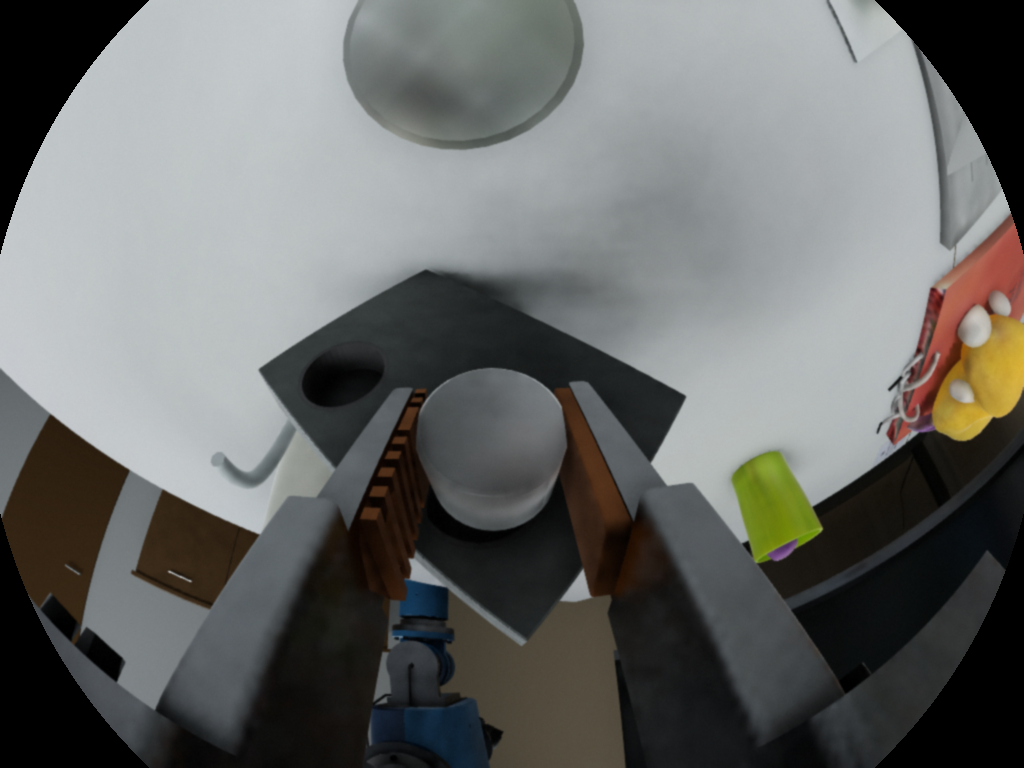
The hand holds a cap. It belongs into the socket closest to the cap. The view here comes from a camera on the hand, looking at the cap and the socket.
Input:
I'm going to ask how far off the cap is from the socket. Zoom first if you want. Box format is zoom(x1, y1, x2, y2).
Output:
zoom(390, 360, 630, 600)
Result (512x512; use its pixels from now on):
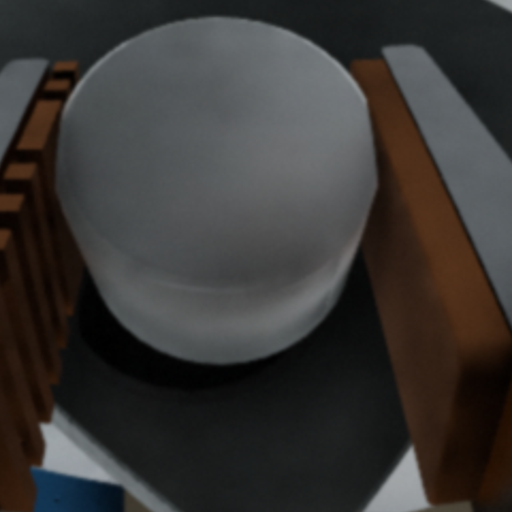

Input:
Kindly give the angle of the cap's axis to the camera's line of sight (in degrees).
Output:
24

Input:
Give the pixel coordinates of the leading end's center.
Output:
[220, 235]

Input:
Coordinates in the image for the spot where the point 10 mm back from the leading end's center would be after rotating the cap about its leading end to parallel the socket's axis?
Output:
[219, 178]

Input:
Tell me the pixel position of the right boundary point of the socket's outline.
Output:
[318, 259]

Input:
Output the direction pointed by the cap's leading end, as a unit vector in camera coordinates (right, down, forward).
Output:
[-0.02, 0.61, 0.79]

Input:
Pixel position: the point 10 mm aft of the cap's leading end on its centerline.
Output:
[217, 188]

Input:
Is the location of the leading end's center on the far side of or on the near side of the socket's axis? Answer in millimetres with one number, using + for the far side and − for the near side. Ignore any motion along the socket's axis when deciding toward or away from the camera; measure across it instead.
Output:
0.1

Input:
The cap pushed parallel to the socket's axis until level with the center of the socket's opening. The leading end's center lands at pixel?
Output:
[221, 265]

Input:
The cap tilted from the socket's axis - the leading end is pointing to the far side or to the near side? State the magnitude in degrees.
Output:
6° to the far side

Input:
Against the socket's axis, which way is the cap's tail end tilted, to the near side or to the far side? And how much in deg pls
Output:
6° to the near side

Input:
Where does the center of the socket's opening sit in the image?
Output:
[189, 267]

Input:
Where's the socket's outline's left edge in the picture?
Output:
[61, 272]

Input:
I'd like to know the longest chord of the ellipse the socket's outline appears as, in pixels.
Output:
257

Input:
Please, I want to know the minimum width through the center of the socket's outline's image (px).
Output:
224
